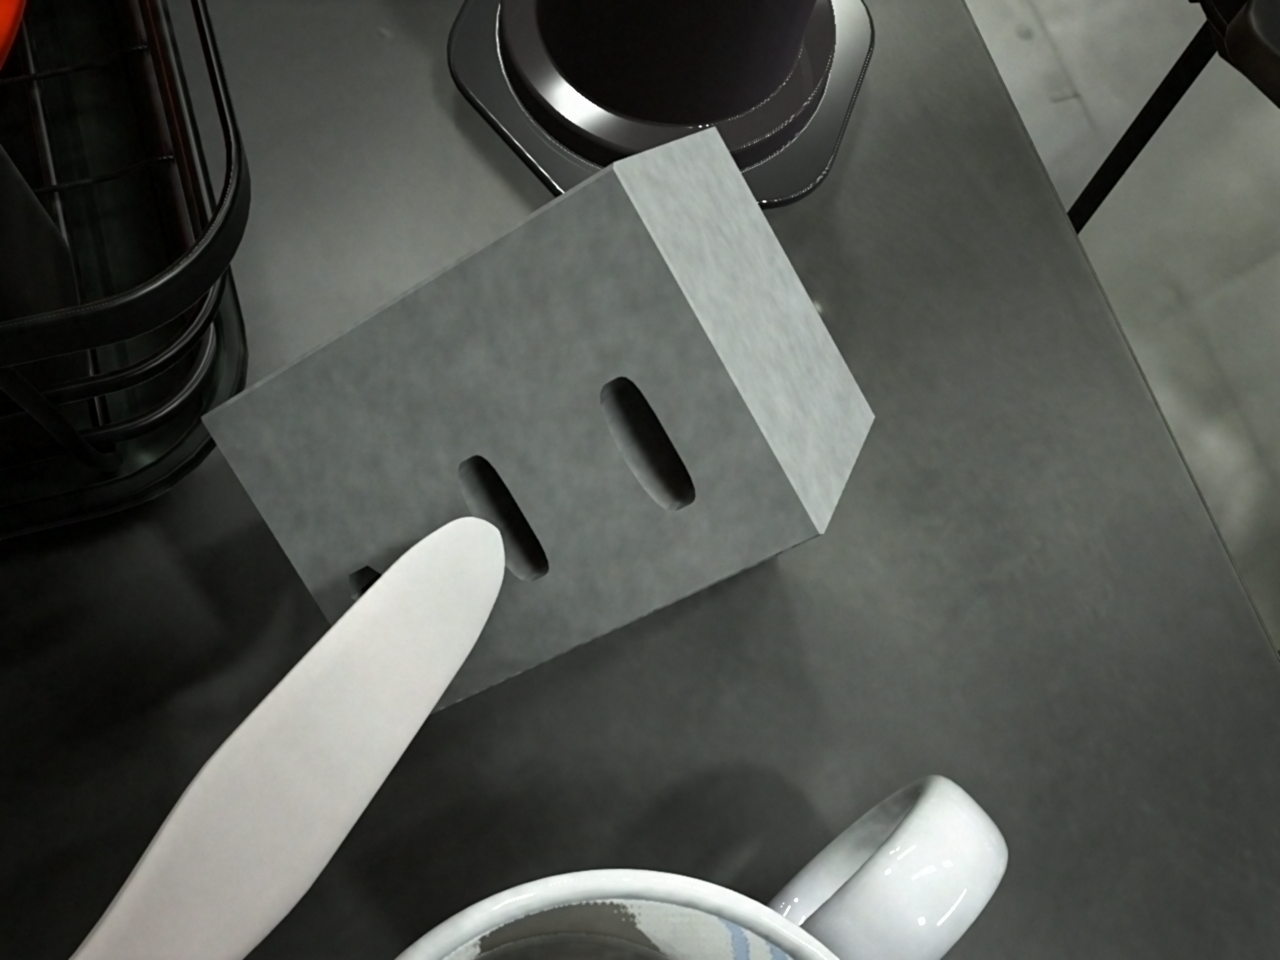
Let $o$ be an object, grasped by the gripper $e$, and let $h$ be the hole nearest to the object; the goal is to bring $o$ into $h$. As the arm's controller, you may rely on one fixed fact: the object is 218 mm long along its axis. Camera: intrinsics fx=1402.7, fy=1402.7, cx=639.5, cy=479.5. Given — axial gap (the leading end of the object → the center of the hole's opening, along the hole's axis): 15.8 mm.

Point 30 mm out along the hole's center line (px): (411, 603)
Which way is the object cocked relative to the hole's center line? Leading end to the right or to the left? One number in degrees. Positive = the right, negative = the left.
-1.6
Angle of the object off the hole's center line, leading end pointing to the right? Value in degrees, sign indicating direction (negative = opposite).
-1.6
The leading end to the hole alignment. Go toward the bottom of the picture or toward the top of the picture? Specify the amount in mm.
4.4 mm down
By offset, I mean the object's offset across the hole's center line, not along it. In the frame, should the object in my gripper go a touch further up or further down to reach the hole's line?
down
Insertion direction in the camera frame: [0.27, -0.31, 0.91]
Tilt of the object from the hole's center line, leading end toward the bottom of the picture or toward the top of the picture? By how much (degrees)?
4.7° up
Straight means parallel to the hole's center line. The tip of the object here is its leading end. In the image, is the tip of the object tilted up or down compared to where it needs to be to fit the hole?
up
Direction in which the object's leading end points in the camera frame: [0.24, -0.39, 0.89]
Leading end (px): (493, 533)
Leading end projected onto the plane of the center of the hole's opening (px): (534, 494)
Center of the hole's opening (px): (500, 520)
